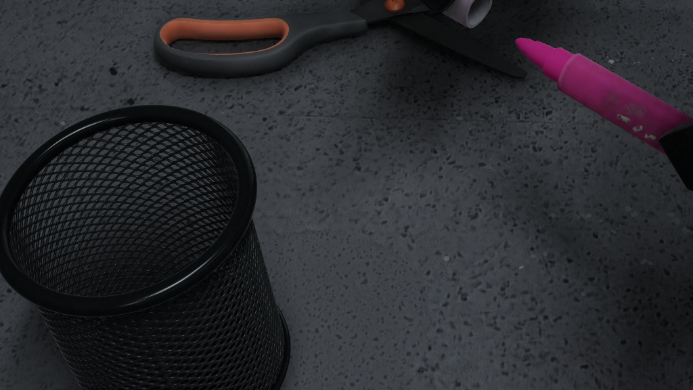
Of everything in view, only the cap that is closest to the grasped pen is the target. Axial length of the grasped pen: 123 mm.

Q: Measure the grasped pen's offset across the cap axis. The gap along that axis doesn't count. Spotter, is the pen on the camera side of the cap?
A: No

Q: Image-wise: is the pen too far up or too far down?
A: Too far down

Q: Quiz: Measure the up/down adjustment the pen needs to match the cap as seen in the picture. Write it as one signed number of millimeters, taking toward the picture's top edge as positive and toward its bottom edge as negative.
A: +3 mm

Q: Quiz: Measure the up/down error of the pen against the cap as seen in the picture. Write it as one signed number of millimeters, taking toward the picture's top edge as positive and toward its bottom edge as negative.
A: -3 mm
